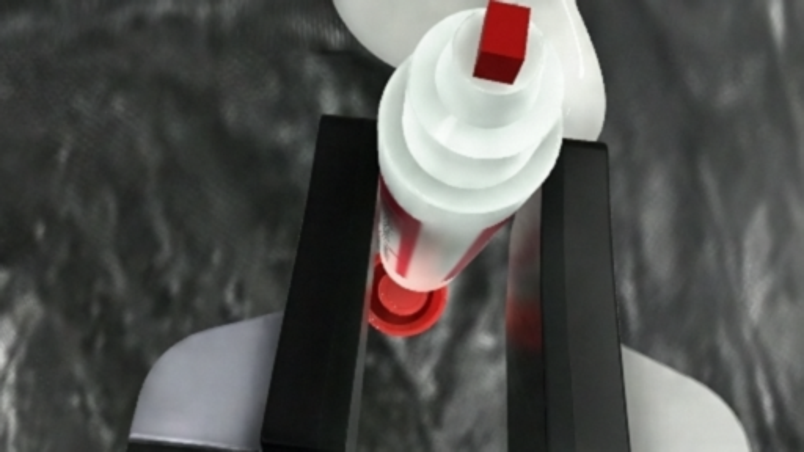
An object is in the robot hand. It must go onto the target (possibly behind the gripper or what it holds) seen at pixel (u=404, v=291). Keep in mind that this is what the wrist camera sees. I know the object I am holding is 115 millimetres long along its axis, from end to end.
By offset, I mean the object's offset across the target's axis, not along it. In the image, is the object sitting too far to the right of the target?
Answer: Yes

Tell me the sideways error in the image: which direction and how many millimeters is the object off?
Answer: Right, 3.5 mm

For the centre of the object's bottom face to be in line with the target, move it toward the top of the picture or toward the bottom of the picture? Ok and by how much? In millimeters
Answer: Down, 8.3 mm

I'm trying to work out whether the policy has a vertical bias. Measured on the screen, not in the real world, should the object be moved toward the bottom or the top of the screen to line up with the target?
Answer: Bottom

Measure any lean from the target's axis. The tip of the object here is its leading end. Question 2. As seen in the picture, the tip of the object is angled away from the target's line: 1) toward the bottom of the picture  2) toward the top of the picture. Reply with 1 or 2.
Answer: 1

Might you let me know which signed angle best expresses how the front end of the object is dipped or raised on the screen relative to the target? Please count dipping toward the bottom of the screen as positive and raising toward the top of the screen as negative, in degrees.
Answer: +5°

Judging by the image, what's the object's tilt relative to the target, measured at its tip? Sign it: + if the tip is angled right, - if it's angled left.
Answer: 3°

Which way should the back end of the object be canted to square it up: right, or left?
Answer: It should be canted right.
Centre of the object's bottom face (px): (422, 249)
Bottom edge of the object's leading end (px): (422, 291)
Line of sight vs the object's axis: 8°
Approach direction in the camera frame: [-0.07, 0.07, 0.99]
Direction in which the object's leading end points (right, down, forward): [-0.02, 0.15, 0.99]
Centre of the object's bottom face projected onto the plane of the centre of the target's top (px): (421, 249)
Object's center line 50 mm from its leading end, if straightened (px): (456, 233)
